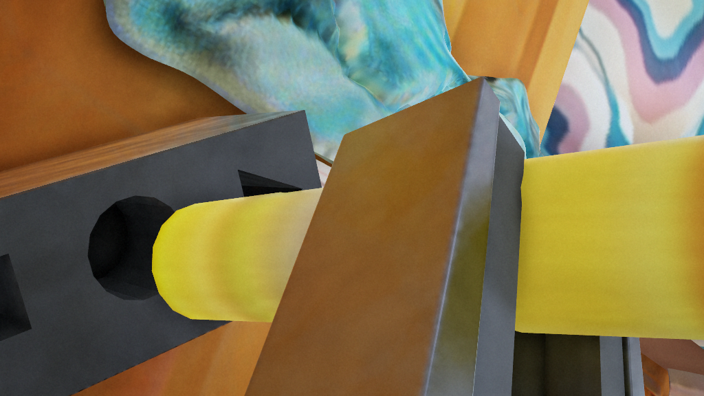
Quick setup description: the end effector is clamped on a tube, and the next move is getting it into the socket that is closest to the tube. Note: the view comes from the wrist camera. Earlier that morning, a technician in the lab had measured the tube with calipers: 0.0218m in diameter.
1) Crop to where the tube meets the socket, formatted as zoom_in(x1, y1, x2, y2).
zoom_in(0, 86, 310, 396)
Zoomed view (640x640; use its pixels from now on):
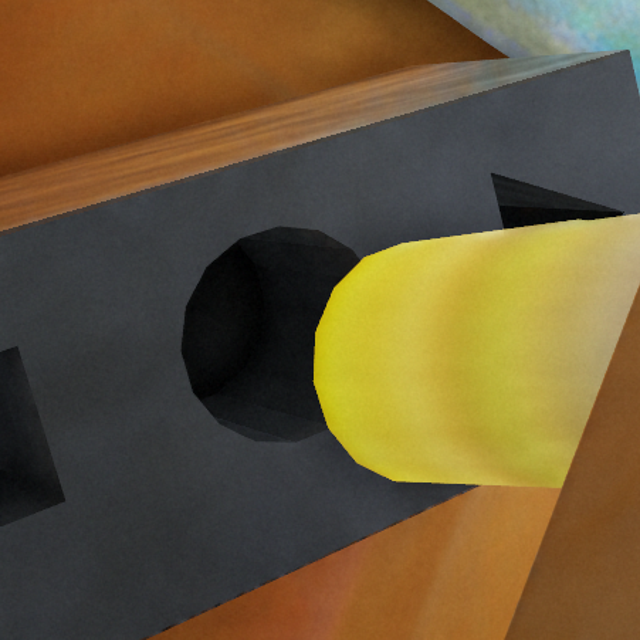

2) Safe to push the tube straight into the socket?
No. Swing the tube's back end 8° toward the bottom of the picture and 4° to the near side, pivoting on its leading end. Then slide it straight in.
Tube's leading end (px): (415, 362)
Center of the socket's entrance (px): (287, 334)
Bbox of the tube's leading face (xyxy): [310, 243, 509, 480]
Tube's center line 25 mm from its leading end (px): (589, 354)
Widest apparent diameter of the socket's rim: 221 px
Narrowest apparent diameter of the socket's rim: 200 px
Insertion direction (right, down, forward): [-0.64, -0.04, 0.77]
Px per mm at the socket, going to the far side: 8.8
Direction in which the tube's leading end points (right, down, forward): [-0.71, 0.08, 0.70]
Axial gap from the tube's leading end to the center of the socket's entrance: 26.9 mm
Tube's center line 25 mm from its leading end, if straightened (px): (566, 392)
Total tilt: 9°
